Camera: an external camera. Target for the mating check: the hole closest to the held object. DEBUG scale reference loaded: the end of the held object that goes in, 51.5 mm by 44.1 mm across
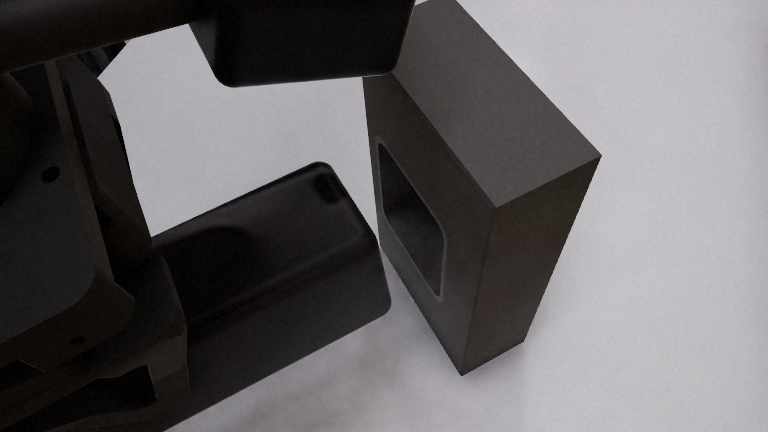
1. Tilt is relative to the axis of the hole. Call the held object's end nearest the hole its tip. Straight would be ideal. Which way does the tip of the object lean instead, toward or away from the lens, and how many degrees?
Toward the lens, 2°

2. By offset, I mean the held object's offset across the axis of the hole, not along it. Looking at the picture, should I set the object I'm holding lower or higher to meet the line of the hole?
lower

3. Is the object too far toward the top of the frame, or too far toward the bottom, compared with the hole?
Too far toward the top

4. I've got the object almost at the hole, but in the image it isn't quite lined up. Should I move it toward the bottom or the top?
bottom

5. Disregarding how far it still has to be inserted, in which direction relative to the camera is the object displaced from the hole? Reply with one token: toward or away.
toward
